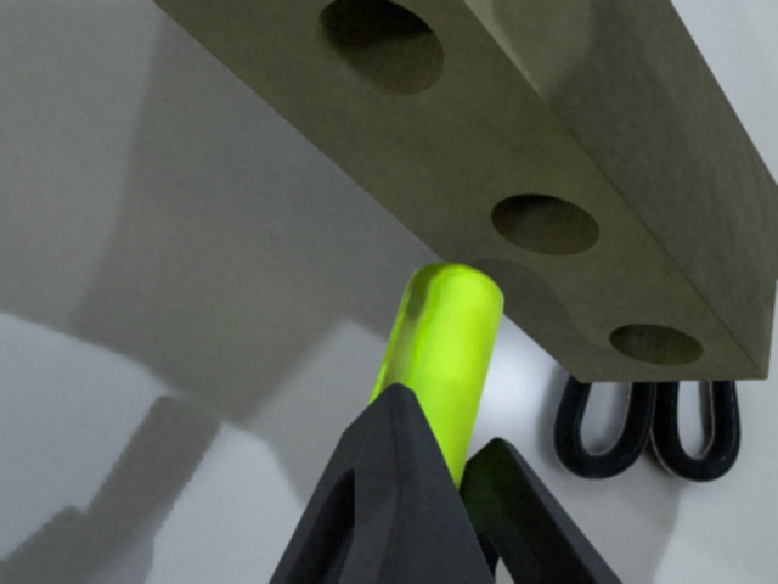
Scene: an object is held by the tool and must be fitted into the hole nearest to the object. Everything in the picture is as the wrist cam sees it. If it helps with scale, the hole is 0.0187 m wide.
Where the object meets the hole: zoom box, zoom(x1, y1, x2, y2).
zoom(350, 140, 720, 510)
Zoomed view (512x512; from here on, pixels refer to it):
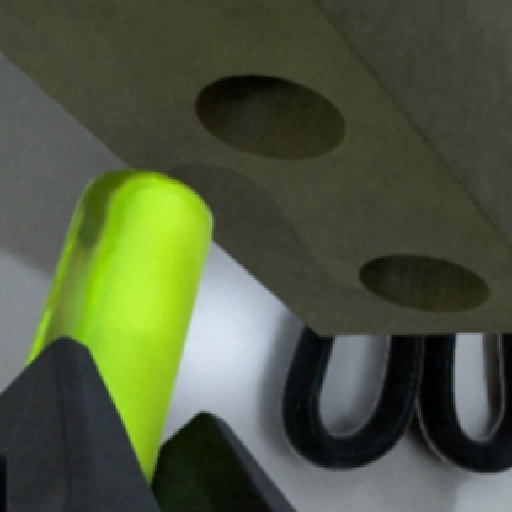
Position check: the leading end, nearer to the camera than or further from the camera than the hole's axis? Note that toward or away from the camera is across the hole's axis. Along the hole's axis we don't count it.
Further
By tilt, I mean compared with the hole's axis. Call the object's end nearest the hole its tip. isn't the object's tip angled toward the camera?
no
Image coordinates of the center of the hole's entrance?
[269, 119]
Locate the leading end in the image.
[149, 204]
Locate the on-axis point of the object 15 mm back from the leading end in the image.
[119, 305]
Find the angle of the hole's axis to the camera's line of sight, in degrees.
58
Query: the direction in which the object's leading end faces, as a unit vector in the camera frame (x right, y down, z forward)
[0.28, -0.82, 0.50]
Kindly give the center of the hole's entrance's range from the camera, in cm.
14.1 cm
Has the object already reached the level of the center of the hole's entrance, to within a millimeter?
No
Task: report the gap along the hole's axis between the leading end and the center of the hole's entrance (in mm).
11.4
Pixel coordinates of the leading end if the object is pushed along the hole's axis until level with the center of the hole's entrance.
[170, 130]
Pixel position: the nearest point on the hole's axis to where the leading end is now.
[249, 198]
